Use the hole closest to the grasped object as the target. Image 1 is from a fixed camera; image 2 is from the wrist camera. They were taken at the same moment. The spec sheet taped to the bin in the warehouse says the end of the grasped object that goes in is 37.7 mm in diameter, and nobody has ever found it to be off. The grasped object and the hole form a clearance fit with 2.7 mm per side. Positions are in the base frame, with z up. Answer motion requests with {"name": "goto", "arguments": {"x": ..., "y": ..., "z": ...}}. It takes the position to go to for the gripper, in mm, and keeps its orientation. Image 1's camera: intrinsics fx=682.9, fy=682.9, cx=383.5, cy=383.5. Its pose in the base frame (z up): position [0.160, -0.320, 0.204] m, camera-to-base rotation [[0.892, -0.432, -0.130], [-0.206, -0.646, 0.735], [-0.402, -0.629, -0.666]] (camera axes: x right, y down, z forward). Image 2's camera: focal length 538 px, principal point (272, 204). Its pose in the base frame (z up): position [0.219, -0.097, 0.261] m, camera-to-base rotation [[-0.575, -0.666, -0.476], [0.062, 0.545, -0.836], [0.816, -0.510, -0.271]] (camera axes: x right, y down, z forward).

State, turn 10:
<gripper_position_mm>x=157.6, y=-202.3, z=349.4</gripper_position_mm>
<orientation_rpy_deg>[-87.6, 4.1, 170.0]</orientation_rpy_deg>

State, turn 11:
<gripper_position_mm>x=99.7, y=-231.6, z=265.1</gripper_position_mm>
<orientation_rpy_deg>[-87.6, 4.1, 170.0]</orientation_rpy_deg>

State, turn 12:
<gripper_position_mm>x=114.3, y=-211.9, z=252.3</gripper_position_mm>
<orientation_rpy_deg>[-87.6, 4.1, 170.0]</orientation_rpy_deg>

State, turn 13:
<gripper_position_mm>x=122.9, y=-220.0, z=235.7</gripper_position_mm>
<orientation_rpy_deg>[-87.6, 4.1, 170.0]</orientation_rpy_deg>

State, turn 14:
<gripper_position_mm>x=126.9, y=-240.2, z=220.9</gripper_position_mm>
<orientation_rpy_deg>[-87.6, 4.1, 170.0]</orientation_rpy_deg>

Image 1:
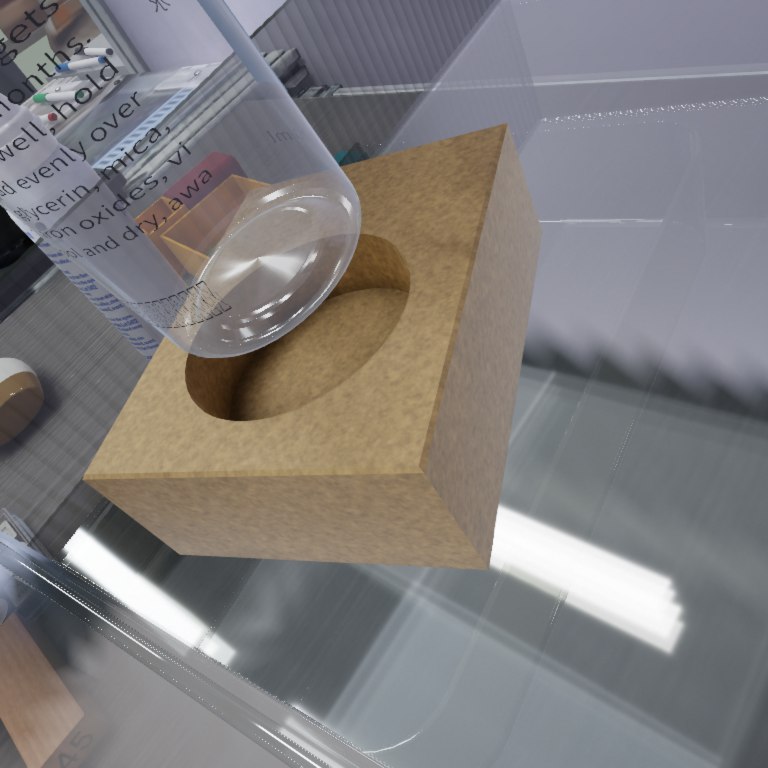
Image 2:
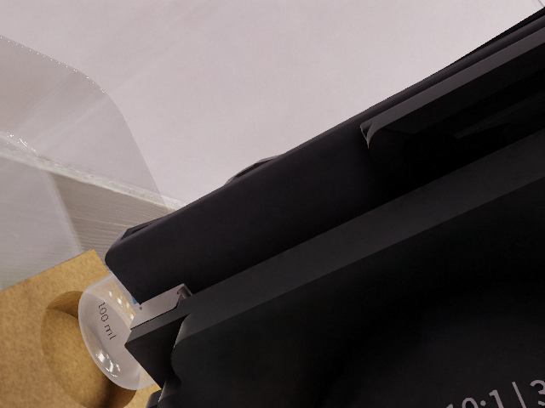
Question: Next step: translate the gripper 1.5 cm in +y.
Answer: {"name": "goto", "arguments": {"x": 126.9, "y": -225.2, "z": 220.9}}
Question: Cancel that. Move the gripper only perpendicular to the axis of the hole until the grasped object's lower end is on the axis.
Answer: {"name": "goto", "arguments": {"x": 125.9, "y": -241.8, "z": 220.9}}
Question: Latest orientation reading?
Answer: [-87.6, 4.1, 170.0]
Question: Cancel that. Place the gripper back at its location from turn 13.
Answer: {"name": "goto", "arguments": {"x": 122.9, "y": -220.0, "z": 235.7}}
